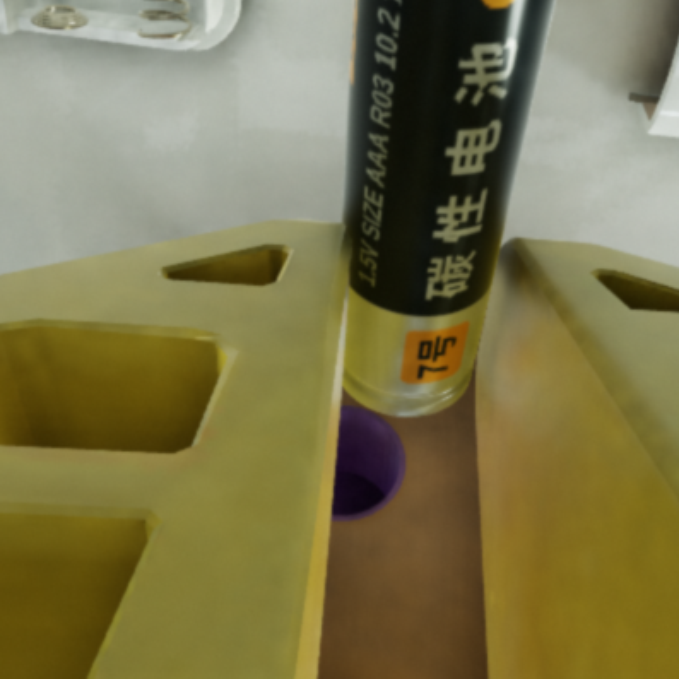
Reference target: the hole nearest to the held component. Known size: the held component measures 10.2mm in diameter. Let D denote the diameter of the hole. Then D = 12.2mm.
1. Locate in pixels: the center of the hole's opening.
(341, 460)

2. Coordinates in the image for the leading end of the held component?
(400, 377)

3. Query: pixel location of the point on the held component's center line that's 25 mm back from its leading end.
(442, 74)

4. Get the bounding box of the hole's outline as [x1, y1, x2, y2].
[282, 410, 399, 515]

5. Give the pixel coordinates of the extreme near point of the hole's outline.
(337, 515)

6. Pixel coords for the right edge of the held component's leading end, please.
(466, 382)

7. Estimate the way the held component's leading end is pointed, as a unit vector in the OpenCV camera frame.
[-0.07, 0.70, 0.72]

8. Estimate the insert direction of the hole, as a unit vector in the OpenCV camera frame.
[-0.03, 0.58, 0.82]

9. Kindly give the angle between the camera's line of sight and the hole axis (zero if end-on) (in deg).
27°

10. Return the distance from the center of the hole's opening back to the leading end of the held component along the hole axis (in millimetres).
25.8 mm

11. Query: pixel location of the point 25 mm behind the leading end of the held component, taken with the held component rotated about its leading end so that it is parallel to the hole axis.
(431, 116)

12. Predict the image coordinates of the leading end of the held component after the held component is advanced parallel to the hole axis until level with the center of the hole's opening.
(384, 517)

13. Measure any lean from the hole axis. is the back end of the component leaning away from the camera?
yes

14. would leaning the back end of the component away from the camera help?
no

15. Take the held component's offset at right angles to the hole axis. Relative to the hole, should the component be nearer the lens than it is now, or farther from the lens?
Farther

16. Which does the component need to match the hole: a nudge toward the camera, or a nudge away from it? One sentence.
It needs a nudge away from the camera.

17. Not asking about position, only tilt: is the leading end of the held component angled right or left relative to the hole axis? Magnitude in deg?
Left, 1°
